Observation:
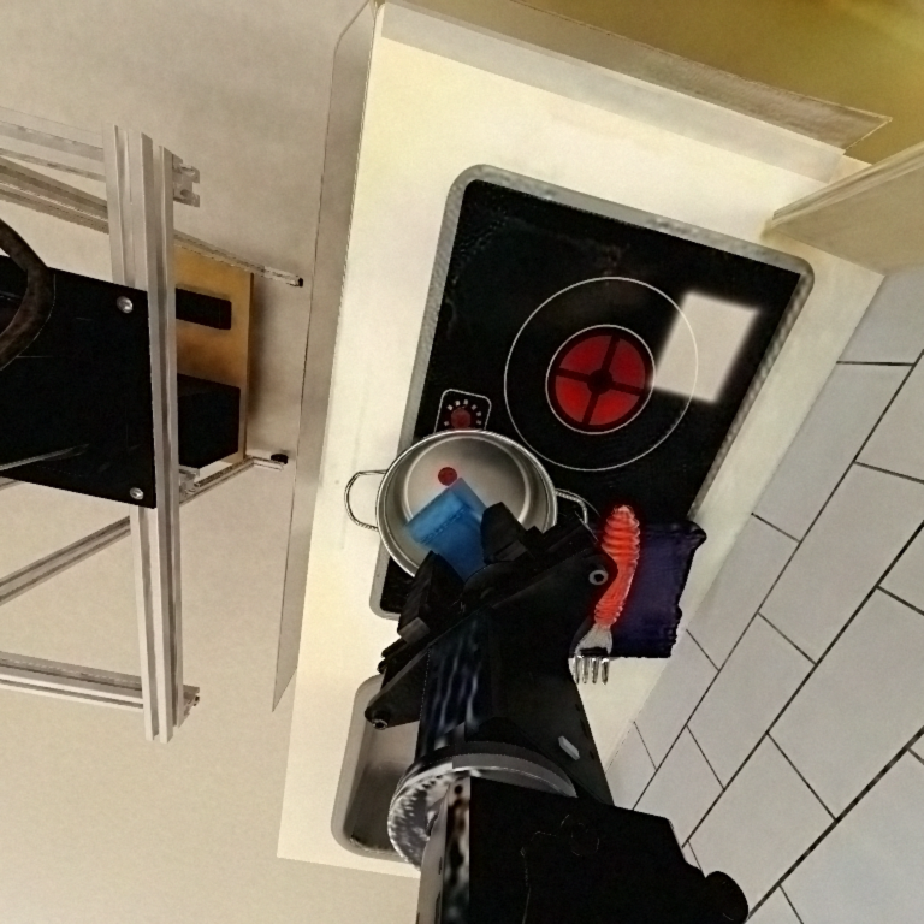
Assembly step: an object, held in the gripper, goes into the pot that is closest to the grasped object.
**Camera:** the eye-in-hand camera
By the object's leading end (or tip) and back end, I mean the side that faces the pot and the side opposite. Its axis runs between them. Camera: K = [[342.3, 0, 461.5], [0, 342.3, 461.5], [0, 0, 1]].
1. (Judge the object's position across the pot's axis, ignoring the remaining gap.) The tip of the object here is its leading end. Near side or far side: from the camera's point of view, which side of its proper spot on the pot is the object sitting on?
Far side
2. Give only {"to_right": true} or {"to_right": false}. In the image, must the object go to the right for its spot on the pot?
{"to_right": false}
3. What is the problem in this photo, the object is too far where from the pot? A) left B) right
B
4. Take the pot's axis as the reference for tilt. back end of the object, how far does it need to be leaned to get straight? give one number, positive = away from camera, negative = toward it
+11°
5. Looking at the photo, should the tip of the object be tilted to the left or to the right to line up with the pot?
To the left.
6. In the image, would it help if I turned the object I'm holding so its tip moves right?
No
